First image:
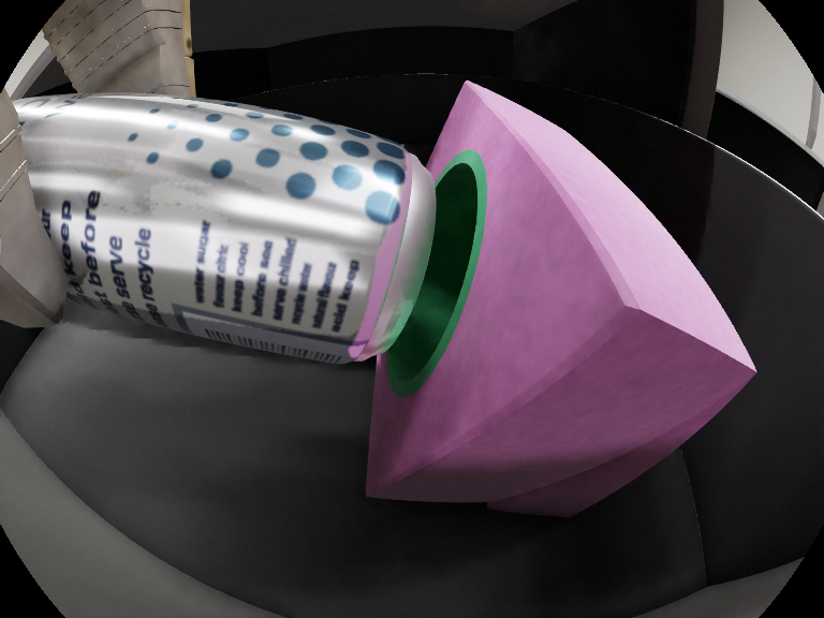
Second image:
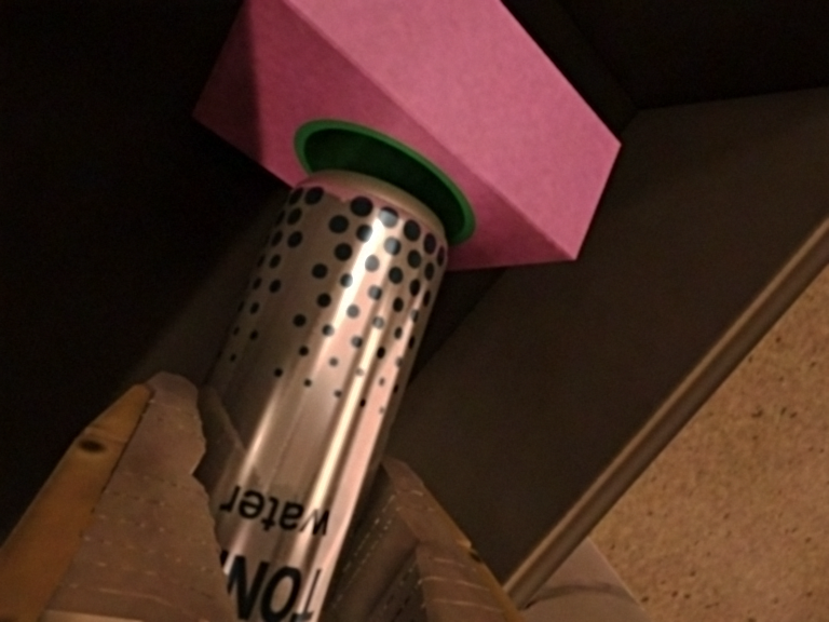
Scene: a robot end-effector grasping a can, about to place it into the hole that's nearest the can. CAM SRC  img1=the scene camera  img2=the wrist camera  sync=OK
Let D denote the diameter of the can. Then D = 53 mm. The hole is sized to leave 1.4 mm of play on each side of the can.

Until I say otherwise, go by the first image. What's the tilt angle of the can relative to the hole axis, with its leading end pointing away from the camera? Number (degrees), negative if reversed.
5.9
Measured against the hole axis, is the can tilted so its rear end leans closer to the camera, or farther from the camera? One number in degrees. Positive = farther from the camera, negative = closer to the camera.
-5.9
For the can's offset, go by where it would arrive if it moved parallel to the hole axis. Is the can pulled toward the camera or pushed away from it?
pulled
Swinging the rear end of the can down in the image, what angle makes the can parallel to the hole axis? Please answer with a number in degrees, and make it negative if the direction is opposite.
-1.3
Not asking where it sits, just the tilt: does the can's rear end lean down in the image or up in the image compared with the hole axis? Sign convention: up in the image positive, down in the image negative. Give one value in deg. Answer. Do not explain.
-1.3
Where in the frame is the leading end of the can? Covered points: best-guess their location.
(396,260)
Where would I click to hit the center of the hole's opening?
(423,269)
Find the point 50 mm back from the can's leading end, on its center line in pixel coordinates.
(195,214)
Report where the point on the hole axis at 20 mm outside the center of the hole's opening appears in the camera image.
(345,247)
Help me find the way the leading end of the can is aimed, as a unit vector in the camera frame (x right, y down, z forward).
[0.92, 0.20, 0.34]
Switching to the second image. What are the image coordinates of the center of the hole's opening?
(383,191)
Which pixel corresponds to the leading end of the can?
(375,211)
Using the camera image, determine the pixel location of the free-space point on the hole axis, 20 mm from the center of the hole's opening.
(355,244)
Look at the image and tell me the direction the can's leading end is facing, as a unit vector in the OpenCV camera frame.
[0.32, -0.92, 0.24]
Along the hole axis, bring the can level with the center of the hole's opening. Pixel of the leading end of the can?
(385,192)
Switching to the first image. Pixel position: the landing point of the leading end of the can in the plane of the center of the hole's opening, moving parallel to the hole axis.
(424,268)
